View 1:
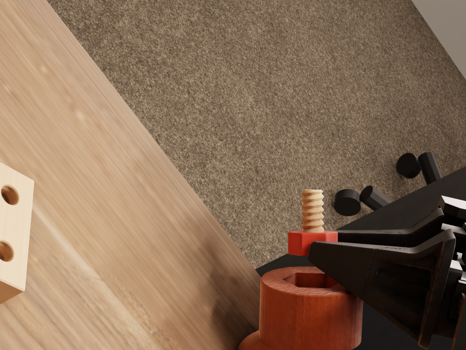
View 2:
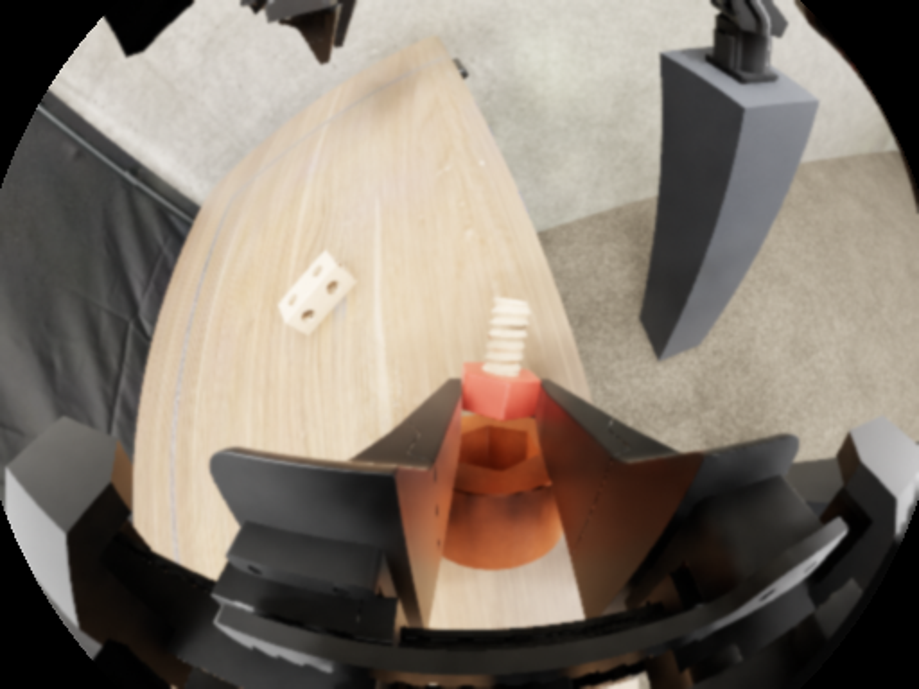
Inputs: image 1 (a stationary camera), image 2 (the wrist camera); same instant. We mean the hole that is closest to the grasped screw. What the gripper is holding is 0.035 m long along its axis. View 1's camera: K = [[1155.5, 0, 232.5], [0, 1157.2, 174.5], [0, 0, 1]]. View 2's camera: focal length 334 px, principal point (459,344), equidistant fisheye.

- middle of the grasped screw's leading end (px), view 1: (312,254)
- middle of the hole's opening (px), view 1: (312,280)
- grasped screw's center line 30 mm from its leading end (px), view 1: (312,199)
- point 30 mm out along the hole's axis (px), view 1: (314,227)
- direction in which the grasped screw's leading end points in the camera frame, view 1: [0.01, 1.00, 0.02]
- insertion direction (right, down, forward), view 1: [-0.03, 0.98, 0.20]
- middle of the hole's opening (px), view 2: (493,445)
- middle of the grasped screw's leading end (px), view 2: (494,406)
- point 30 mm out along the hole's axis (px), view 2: (493,362)
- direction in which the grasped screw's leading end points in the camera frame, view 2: [-0.14, 0.98, 0.16]
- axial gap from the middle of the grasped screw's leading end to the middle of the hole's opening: 1.48 cm
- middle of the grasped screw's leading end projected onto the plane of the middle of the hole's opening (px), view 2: (494,445)
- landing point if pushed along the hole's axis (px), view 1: (311,280)
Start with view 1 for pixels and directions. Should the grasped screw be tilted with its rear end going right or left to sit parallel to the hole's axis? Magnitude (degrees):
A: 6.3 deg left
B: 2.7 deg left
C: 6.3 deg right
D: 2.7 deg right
D
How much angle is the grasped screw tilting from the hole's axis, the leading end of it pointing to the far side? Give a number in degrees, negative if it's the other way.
-10.1
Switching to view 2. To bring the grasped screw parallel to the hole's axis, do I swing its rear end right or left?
left
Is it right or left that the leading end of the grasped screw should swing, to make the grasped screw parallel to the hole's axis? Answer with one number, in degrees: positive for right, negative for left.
9.8
